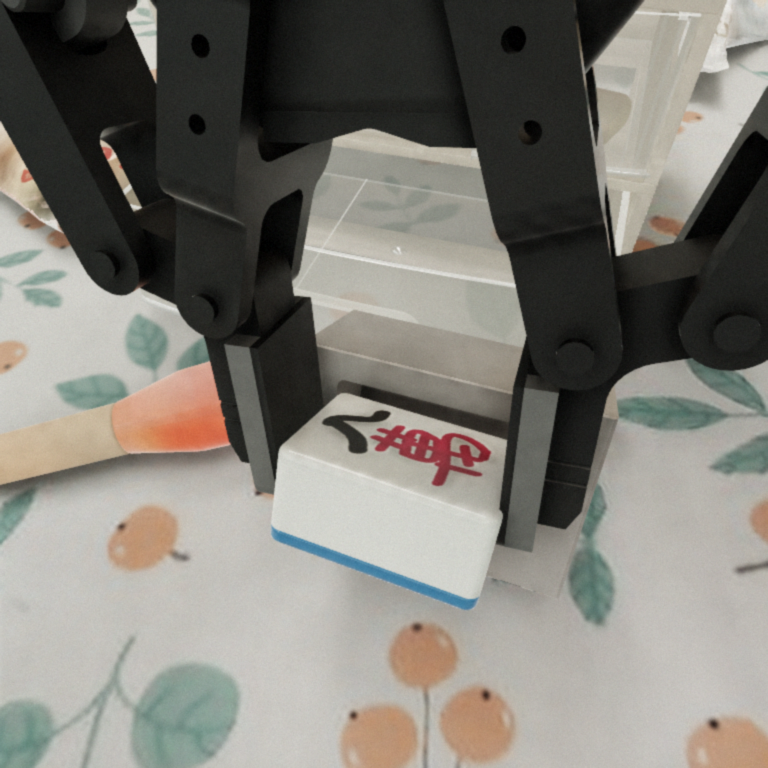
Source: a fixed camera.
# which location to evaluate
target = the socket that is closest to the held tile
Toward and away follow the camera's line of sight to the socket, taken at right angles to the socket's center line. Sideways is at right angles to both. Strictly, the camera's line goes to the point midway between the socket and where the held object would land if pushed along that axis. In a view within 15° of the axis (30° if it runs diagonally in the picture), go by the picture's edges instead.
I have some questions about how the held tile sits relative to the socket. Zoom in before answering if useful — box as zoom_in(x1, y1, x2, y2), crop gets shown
zoom_in(290, 290, 640, 640)
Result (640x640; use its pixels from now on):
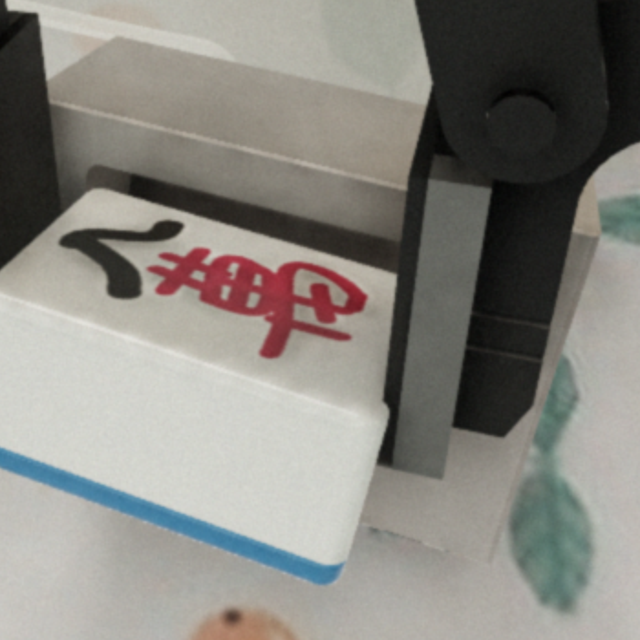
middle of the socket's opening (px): (237, 283)
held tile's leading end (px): (235, 301)
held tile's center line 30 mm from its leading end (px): (159, 429)
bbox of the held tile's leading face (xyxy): [73, 181, 421, 422]
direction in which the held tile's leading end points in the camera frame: [0.31, -0.33, 0.89]
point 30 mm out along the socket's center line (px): (164, 409)
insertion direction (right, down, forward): [0.31, -0.34, 0.89]
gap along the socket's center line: 2 mm
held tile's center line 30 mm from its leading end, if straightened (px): (161, 434)
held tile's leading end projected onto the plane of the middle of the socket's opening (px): (239, 294)
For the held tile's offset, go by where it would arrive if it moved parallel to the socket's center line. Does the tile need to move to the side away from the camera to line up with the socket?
No
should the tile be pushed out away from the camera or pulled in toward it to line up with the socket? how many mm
pulled in toward the camera, 1 mm
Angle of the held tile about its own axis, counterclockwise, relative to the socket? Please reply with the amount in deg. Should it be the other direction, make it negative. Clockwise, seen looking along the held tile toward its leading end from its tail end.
-1
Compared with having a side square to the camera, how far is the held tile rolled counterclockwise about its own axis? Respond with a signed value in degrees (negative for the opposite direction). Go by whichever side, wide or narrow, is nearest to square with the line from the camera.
16
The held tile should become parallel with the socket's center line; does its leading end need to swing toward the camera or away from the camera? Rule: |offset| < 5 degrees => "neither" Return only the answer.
neither
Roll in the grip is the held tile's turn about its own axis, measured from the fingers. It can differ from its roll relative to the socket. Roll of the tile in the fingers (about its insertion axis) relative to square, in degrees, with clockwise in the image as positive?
7°
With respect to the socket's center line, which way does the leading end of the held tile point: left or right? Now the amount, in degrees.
right, 1 degree
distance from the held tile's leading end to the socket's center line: 2 mm
